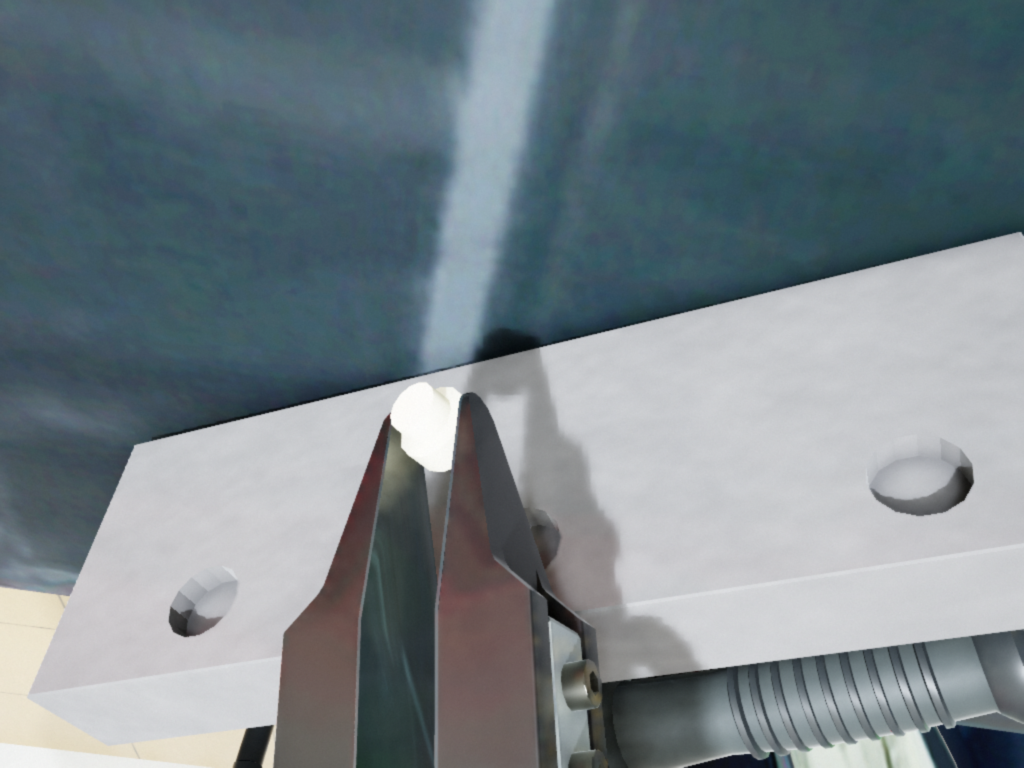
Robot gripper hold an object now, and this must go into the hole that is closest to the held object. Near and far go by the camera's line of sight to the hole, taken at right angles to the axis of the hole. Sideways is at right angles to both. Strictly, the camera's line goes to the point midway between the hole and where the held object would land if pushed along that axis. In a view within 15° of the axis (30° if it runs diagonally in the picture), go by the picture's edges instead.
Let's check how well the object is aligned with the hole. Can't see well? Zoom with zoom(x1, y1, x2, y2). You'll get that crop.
zoom(320, 270, 700, 650)
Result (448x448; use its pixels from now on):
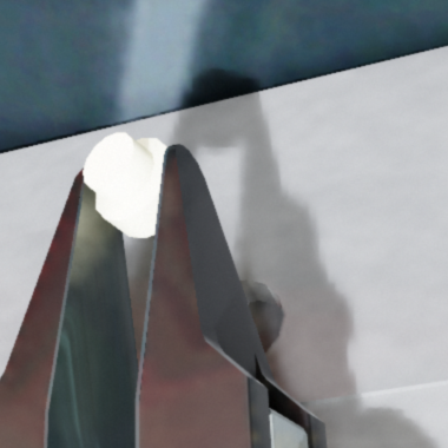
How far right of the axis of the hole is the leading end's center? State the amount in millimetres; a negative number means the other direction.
0.4
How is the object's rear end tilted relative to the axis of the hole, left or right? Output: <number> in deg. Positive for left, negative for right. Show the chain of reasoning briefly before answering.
Leading end at [158, 199]
10 mm back along its center line: [108, 160]
If it were straight, that would be at [125, 148]
The difference has a component of 20.9 px left
At about 8.25 px/mm, that's 20.9 / 8.25 = 2.5 mm
Its rear end leans asin(2.5 / 10) = 14° that way, so its leading end points right
Final answer: 14
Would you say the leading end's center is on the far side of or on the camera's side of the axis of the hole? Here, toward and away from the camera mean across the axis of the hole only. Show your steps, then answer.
Leading end at [158, 199], hole at [234, 323]
Gap along the axis ≈ 35.2 mm
Pushed straight in, it lands at [250, 343]
Its miss has a component of 25.4 px towards the camera
Scale that way ≈ 5.23 px/mm
Offset = 25.4 / 5.23 = 4.9 mm
Final answer: Camera's side
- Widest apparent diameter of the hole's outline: 104 px
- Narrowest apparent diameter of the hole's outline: 80 px
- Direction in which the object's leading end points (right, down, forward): [0.57, 0.52, 0.64]
